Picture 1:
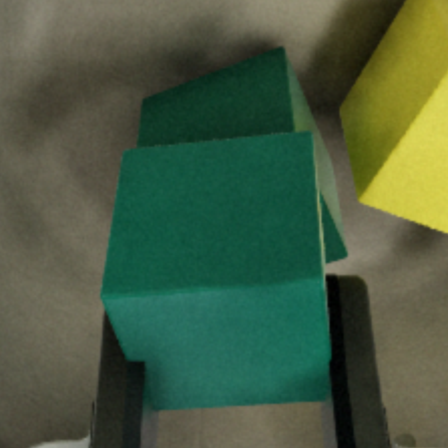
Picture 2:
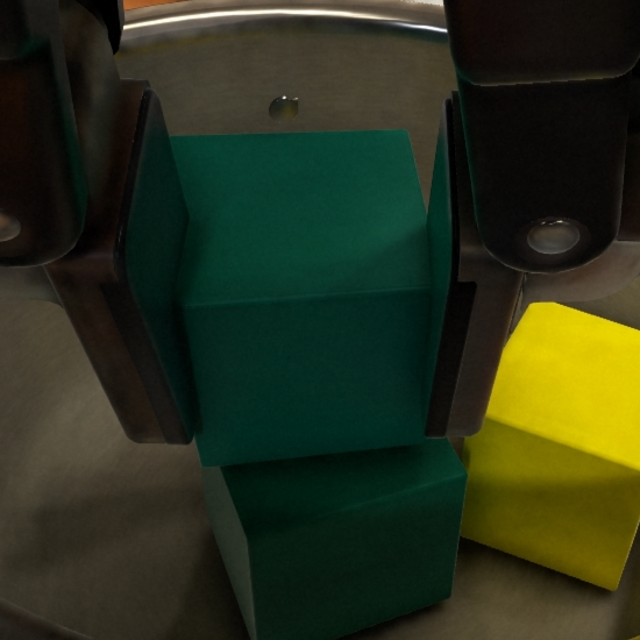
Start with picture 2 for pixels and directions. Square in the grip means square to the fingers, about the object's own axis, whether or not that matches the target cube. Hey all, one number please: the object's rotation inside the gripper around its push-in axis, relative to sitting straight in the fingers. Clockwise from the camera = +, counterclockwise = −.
-7°

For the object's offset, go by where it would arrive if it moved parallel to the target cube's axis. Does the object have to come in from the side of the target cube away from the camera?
Yes

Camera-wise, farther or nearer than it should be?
Farther

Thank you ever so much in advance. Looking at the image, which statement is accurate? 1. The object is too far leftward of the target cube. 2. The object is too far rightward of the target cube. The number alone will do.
1

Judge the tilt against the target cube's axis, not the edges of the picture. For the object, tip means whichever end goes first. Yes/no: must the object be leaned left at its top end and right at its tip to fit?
no

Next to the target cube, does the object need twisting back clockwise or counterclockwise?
counterclockwise

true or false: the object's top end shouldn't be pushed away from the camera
false

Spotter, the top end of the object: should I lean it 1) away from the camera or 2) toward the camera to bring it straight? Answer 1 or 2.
1

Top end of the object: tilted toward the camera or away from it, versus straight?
Toward
